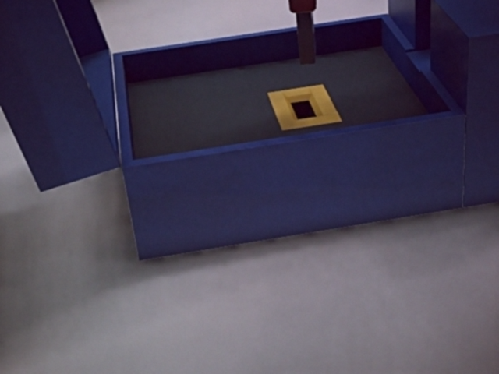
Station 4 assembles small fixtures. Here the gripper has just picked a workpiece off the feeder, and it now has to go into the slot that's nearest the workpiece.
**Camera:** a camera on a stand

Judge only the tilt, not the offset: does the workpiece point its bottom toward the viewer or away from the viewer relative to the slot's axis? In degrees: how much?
Toward, 1°
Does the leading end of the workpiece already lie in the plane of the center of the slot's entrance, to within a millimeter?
No
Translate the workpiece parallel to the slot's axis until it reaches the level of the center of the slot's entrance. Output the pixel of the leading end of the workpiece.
(311, 104)
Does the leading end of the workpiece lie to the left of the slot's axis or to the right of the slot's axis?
Right
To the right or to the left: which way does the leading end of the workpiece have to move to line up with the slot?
Left
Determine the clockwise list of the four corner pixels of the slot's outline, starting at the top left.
(286, 97), (310, 94), (321, 115), (295, 119)
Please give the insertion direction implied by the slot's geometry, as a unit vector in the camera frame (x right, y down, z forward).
[0.09, 0.85, 0.52]
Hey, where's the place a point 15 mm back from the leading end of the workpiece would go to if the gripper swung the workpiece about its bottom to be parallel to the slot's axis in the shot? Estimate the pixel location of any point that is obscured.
(305, 8)
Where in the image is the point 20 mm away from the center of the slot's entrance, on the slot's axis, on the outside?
(299, 44)
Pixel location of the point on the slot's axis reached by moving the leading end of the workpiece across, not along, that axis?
(300, 58)
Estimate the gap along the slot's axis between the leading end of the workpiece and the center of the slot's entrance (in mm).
15.8 mm
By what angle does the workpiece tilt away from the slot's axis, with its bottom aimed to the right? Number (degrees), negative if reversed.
1
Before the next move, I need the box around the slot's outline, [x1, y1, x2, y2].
[286, 94, 321, 119]
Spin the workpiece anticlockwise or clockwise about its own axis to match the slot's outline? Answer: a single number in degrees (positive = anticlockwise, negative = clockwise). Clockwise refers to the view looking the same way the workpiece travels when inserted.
13
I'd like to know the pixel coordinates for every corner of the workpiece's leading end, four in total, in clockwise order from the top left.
(301, 49), (315, 48), (315, 64), (300, 65)
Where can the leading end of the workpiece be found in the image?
(308, 56)
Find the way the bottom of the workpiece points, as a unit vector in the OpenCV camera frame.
[0.11, 0.85, 0.51]
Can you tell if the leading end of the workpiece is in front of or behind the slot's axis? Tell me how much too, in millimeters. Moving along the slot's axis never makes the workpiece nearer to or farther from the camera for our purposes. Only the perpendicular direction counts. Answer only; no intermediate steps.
Behind, 0.5 mm
